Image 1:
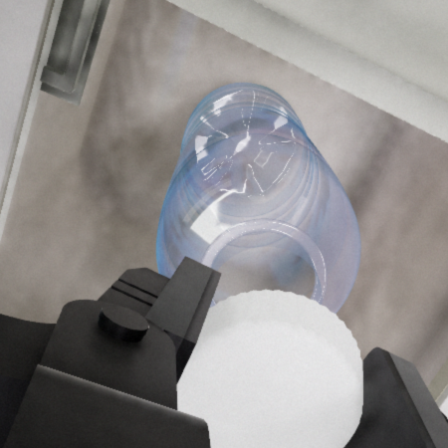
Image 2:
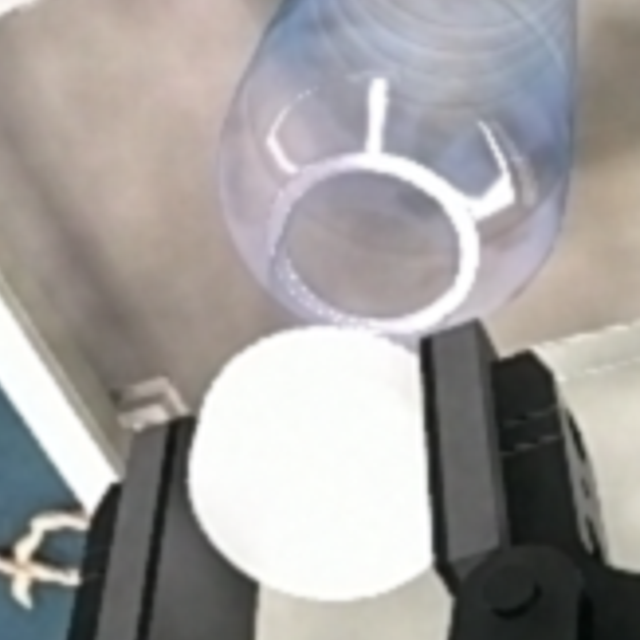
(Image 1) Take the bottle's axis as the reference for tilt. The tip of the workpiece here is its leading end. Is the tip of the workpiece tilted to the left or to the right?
The tip is tilted to the right.
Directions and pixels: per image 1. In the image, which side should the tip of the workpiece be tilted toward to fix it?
Left
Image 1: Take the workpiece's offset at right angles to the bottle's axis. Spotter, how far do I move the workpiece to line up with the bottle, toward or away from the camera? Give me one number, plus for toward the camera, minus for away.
-1.8 mm
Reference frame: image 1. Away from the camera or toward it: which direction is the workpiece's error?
Toward the camera.
